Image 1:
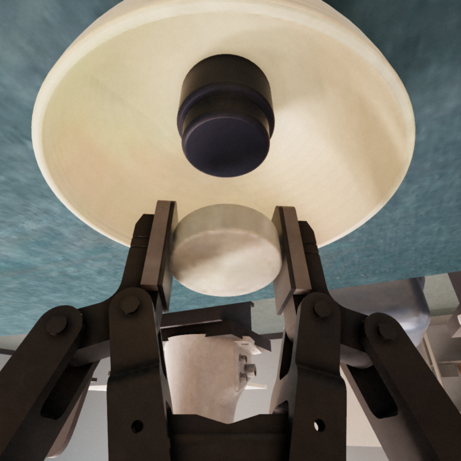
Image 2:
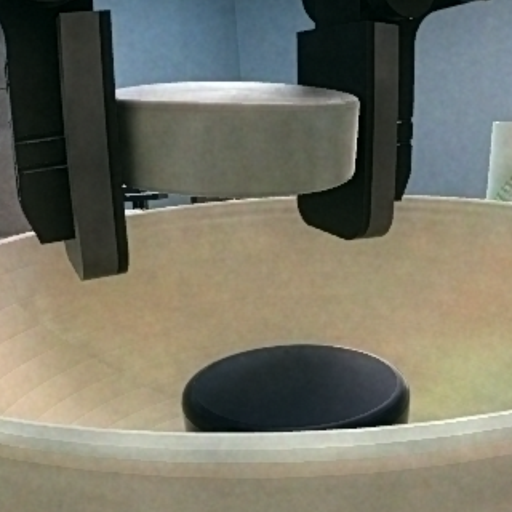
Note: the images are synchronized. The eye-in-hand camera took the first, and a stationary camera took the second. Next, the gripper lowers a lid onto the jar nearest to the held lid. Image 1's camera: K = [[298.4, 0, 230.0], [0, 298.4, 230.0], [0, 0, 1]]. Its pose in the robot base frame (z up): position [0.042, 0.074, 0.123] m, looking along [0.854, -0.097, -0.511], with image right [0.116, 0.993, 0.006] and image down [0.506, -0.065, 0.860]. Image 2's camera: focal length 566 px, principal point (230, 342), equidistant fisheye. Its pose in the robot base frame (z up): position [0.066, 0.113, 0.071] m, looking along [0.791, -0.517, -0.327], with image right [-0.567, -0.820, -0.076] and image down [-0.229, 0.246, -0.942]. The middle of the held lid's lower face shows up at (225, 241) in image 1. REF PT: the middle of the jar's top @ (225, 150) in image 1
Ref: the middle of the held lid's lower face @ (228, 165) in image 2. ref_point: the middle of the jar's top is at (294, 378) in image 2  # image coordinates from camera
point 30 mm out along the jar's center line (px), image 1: (225, 214)
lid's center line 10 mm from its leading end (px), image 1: (225, 262)
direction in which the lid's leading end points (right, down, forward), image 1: [-0.02, -0.73, 0.68]
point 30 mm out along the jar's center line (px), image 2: (284, 174)
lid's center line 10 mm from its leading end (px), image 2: (229, 104)
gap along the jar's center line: 31.3 mm
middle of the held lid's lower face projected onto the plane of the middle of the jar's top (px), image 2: (242, 348)
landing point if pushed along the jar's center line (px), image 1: (225, 178)

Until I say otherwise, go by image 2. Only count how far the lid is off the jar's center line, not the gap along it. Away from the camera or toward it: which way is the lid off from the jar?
away

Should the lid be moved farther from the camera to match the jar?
No

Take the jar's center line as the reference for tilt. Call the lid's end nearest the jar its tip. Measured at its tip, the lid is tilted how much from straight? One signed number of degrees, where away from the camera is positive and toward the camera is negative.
+11.0°

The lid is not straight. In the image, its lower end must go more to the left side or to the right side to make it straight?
right

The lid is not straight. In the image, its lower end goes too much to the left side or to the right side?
left

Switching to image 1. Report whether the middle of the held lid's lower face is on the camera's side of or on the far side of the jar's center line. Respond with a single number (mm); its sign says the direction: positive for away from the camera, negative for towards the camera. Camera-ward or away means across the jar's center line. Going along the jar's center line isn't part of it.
+16.6

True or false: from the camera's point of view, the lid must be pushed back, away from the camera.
False
